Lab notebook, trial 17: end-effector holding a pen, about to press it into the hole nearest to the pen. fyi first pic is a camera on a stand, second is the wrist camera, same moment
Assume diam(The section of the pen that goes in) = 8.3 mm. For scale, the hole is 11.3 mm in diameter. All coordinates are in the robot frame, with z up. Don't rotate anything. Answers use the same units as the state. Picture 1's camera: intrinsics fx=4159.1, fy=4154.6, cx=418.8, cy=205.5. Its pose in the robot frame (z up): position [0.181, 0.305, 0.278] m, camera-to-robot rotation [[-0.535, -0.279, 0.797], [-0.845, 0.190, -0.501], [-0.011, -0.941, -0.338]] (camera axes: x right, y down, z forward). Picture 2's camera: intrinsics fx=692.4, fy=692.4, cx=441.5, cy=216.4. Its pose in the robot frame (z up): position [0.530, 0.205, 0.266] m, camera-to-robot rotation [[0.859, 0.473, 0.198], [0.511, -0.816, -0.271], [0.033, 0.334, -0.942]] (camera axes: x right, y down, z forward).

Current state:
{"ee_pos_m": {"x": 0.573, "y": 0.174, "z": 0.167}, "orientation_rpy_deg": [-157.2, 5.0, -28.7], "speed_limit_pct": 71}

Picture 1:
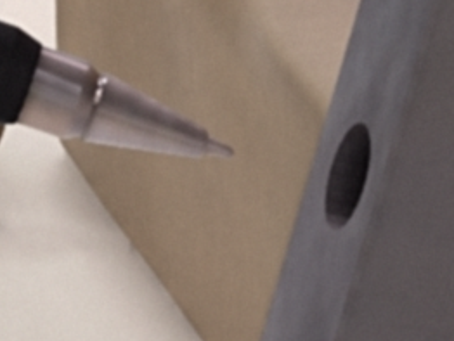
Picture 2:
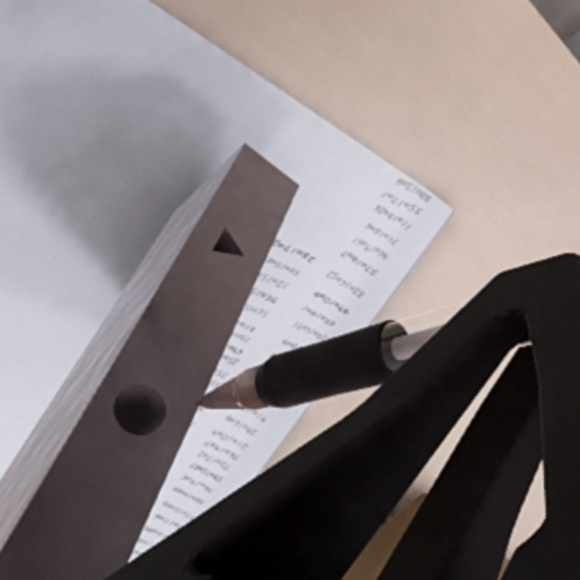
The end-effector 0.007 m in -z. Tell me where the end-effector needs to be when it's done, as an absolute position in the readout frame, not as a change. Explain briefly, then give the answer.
Now at {"x": 0.573, "y": 0.174, "z": 0.167}
Move by {"x": 0.000, "y": 0.000, "z": -0.007}
x: 0.573 + 0.000 = 0.573
y: 0.174 + 0.000 = 0.174
z: 0.167 - 0.007 = 0.160
Final answer: {"x": 0.573, "y": 0.174, "z": 0.160}

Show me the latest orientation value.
[-157.2, 5.0, -28.7]
